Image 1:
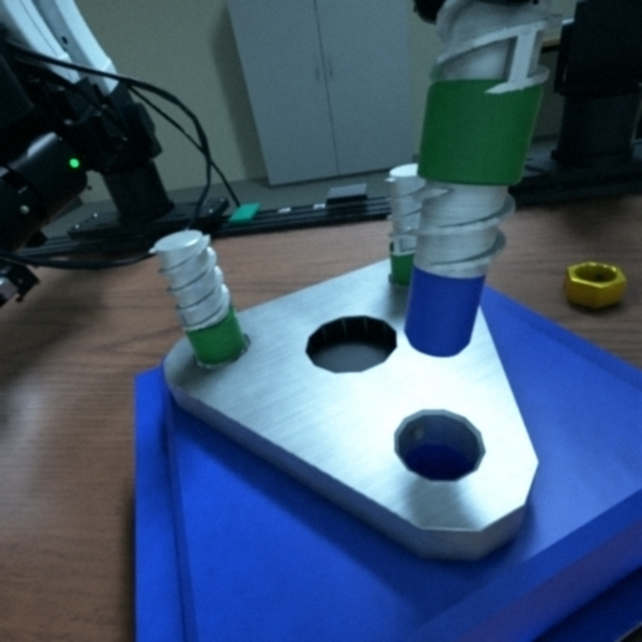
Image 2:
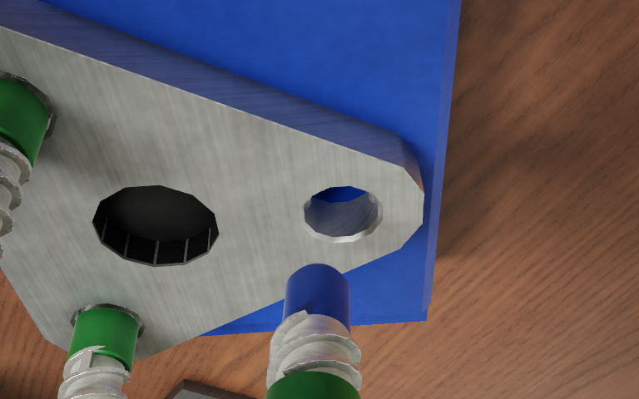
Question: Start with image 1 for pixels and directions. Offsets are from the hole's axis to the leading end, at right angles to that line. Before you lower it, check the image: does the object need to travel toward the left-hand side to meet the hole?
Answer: No
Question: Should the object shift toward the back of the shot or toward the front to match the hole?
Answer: Toward the front
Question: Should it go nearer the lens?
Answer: Yes
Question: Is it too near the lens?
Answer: No
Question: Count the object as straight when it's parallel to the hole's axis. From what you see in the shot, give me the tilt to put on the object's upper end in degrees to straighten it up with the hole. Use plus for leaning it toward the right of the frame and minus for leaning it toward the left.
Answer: -9°
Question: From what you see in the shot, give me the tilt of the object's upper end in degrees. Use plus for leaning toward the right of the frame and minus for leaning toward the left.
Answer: 9°
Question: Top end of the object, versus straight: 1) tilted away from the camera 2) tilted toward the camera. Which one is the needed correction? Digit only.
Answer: 2
